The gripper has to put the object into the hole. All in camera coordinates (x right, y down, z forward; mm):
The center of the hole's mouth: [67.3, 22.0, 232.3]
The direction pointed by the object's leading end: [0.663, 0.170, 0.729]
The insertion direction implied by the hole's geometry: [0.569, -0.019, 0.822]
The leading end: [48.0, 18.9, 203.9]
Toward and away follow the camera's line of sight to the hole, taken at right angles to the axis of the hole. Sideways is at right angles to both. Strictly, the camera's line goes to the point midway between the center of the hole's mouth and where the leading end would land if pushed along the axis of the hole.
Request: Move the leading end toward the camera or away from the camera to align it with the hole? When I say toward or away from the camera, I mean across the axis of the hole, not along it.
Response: away
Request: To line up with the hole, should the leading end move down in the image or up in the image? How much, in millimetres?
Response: down, 3 mm
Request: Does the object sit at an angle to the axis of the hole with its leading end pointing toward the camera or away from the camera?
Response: toward
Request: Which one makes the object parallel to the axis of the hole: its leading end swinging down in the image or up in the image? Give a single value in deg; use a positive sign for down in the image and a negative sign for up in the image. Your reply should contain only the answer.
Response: -13
